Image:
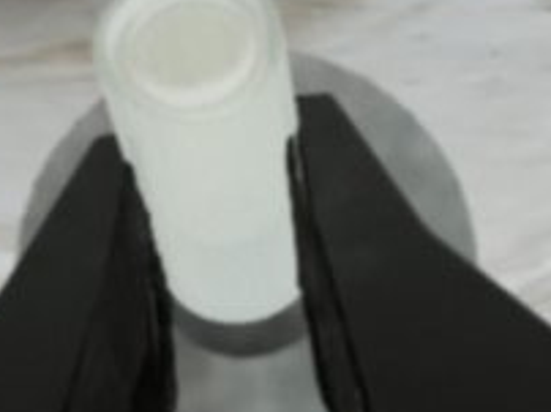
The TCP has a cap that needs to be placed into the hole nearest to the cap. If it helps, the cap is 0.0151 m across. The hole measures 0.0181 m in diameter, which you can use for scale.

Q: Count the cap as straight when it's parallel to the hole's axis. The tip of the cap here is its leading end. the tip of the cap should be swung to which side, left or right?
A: left
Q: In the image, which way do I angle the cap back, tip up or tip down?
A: Tip up
